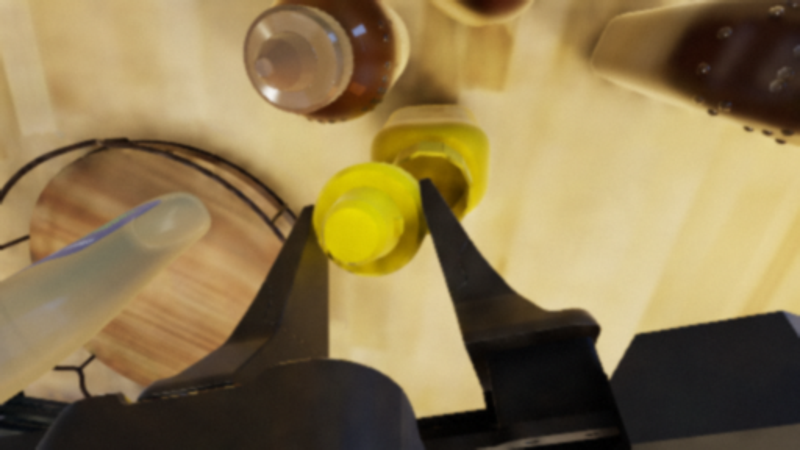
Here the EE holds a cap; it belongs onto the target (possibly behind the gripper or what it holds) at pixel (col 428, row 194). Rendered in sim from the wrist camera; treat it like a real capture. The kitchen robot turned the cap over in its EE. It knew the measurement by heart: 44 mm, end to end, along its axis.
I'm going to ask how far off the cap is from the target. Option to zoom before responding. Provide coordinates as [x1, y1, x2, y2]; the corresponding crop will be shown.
[200, 50, 470, 320]
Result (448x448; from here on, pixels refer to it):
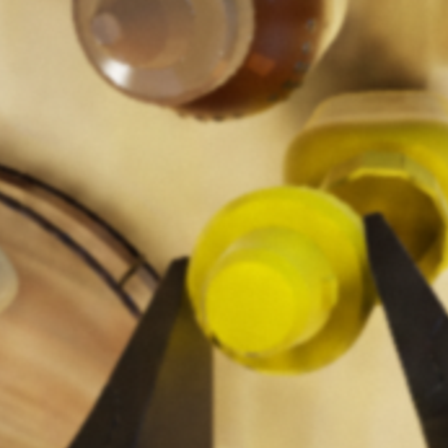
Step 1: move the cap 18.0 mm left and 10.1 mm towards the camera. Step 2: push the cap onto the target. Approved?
No. That move goes the wrong way. Tilt the cap's tail end 5.1 degrees right and 14.5 degrees away from the camera, pivoting on its leading end. Move the cap 18.0 mm right and 10.1 mm towards the camera. Then push it straight on.
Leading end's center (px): (293, 273)
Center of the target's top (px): (377, 240)
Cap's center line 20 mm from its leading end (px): (276, 286)
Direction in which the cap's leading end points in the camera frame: [0.12, -0.16, 0.98]
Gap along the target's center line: 6.7 mm
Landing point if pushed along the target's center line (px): (296, 263)
